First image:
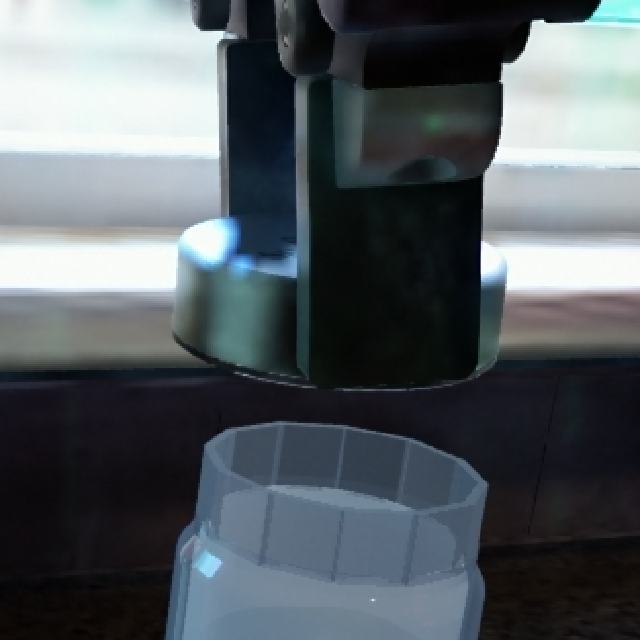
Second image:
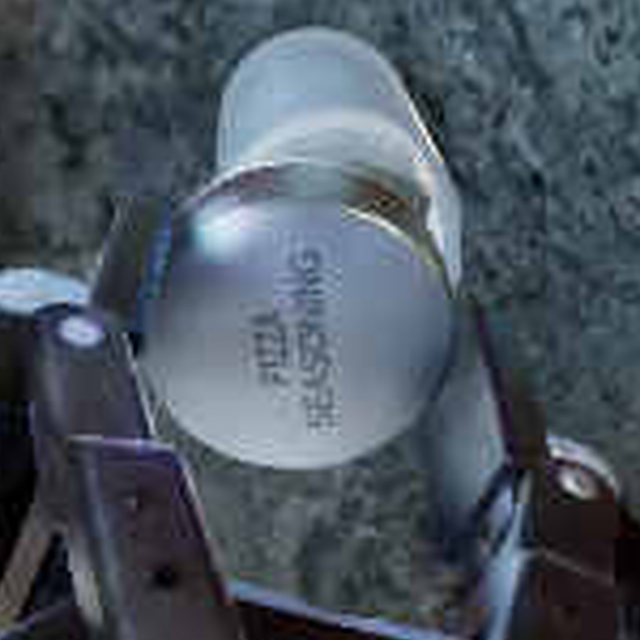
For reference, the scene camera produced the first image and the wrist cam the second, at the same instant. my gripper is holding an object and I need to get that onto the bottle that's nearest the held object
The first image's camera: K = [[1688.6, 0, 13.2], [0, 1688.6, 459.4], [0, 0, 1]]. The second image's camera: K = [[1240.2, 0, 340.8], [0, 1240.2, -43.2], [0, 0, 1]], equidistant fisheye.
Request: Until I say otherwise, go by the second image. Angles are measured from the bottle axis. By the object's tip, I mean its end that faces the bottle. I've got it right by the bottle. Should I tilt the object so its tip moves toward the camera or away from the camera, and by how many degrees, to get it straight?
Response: Tip away from the camera, 4°
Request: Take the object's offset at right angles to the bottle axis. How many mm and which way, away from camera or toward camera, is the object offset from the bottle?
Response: 2.4 mm toward the camera.
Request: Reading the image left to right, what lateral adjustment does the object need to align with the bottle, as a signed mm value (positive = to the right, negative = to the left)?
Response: +8.1 mm
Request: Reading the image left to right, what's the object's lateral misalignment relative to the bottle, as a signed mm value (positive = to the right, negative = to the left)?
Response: -8.1 mm
